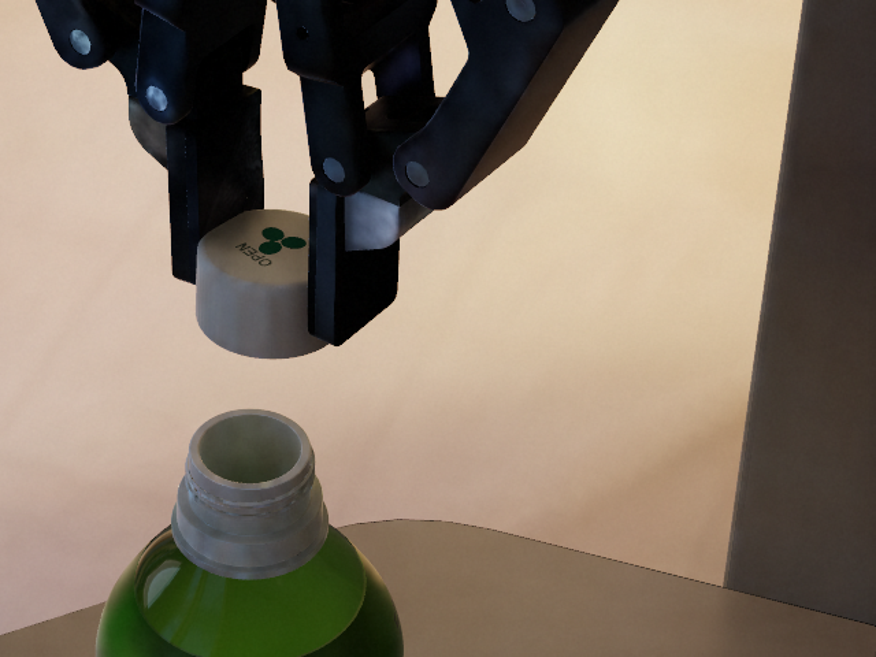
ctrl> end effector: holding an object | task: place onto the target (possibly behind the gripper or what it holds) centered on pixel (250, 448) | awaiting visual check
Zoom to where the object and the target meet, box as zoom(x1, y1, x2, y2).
zoom(100, 240, 460, 600)
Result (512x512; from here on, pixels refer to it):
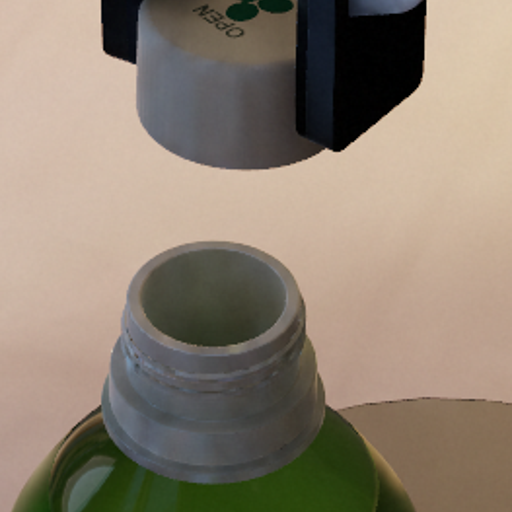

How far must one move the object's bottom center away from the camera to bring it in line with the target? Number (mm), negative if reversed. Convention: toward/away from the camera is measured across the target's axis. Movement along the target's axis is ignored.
-8.2

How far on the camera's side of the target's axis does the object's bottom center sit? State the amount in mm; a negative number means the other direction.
-8.2

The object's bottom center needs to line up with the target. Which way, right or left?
left

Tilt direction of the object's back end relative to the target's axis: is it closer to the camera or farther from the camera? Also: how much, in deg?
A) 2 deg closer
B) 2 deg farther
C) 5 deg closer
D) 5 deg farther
D

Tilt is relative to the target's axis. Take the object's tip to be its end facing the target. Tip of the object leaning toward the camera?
Yes

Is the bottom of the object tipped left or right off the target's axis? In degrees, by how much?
left, 1 deg
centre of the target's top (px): (213, 296)
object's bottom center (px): (243, 113)
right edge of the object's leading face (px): (349, 115)
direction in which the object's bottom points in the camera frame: [-0.06, 0.82, 0.56]
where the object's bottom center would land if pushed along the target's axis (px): (242, 258)
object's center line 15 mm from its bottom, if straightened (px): (243, 29)
